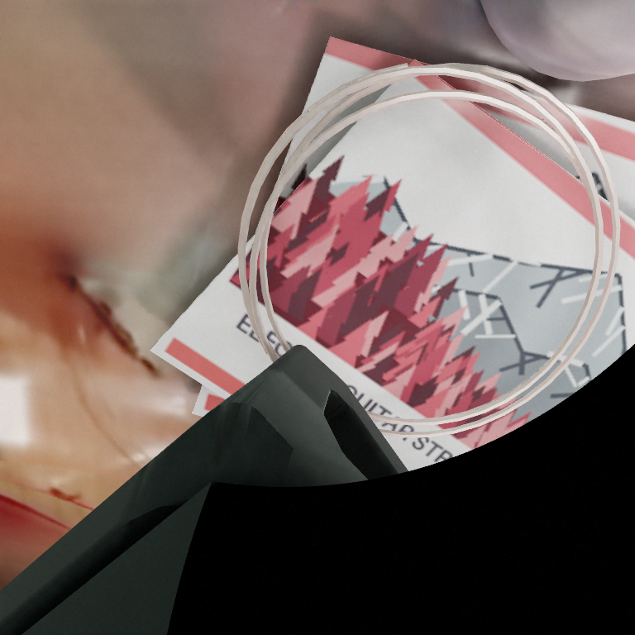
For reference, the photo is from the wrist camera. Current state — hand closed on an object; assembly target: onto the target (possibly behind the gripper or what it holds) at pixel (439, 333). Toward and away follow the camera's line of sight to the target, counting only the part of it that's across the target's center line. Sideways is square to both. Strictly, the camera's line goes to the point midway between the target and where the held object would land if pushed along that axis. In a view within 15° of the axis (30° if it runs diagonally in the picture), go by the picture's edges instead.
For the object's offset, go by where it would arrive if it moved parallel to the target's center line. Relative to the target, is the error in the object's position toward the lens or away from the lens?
Toward the lens
